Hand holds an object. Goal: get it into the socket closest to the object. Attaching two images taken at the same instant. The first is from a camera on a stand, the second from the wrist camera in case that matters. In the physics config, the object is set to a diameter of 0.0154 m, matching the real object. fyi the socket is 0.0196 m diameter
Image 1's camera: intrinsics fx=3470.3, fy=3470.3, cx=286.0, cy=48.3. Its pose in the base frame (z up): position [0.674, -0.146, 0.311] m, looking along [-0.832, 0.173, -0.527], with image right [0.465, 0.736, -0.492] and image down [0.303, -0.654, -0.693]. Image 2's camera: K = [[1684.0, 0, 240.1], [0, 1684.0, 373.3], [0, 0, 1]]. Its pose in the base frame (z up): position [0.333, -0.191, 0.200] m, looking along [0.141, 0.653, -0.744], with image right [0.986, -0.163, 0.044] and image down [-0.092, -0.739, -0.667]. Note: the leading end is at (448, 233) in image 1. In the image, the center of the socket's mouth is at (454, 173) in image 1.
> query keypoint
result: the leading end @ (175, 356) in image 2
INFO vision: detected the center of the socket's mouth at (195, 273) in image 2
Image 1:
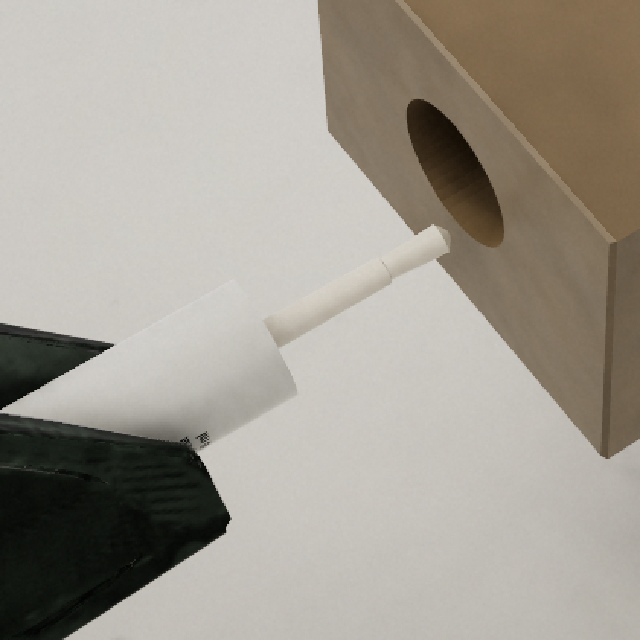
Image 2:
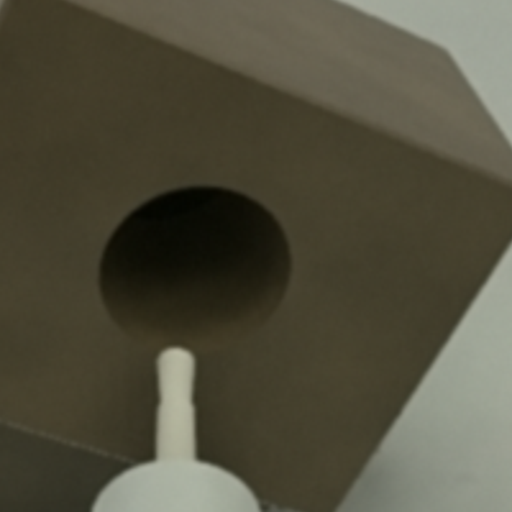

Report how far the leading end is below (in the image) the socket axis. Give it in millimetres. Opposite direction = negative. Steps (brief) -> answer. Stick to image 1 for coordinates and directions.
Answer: Leading end at (448, 233), socket at (454, 173)
Gap along the axis ≈ 2.2 mm
Pushed straight in, it lands at (463, 224)
Its miss has a component of 48.9 px down in the image
Scale that way ≈ 8.6 px/mm
Offset = 48.9 / 8.6 = 5.7 mm
So: 5.7
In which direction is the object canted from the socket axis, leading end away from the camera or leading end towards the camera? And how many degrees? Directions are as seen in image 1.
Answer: Towards, 9 degrees
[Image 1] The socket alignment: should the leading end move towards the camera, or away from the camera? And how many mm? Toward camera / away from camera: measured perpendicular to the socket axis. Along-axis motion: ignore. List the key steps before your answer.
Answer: Image 1: leading end at (448, 233), socket at (454, 173)
Image 2: leading end at (175, 356), socket at (195, 273)
Let g be the gap along the axis, d the offset away from image 1's camera, and s the offset downward in image 1
s ≈ 5.7 mm
In image 1 it looks 4.2 mm out along the axis: 0.95 g + 0.32 d = 4.2
In image 2 it looks -4.4 mm across the axis (right is positive): -0.94 d + 0.34 s = -4.4
Solving: g = 2.1 mm, d = 6.7 mm
So: Towards, 6.7 mm
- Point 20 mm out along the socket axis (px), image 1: (310, 257)
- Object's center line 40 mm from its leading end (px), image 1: (150, 402)
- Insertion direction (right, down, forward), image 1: [0.83, -0.47, 0.29]
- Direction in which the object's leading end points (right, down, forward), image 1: [0.87, -0.48, 0.15]
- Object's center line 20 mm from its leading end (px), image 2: (176, 488)
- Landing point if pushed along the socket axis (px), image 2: (172, 344)
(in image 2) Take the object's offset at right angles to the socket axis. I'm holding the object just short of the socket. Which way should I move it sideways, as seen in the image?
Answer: Right.
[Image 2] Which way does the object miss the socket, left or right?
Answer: left
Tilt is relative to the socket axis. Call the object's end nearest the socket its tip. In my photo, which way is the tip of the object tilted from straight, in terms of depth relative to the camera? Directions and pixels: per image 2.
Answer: Toward the camera
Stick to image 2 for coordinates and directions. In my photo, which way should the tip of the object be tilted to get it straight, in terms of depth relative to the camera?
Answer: Away from the camera
